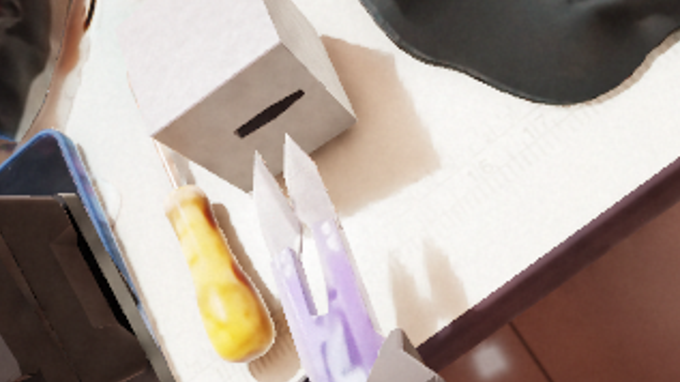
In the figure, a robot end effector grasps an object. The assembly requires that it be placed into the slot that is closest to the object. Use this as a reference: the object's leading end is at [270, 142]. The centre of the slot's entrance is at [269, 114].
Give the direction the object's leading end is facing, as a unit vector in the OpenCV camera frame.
[-0.32, -0.90, 0.28]
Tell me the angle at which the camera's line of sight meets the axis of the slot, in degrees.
52
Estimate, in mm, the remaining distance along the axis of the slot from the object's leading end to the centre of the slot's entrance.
22.6 mm
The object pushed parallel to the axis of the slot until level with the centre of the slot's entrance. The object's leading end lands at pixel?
[250, 90]
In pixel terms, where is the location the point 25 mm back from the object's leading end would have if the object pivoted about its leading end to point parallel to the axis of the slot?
[295, 203]
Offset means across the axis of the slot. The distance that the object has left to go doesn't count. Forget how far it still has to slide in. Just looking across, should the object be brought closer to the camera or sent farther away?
farther away
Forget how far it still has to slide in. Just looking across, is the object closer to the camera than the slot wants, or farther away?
closer
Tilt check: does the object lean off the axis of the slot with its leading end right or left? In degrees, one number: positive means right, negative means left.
2
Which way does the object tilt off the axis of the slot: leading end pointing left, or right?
right
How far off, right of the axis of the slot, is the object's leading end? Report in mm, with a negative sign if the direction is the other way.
-3.2
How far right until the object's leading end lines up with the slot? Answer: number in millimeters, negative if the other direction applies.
3.2
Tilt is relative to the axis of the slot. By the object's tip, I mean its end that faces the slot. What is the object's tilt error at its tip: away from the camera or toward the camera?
The tip is off by 3° toward the camera.
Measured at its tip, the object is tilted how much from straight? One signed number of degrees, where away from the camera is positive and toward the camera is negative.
-3°
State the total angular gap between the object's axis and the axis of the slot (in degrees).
4
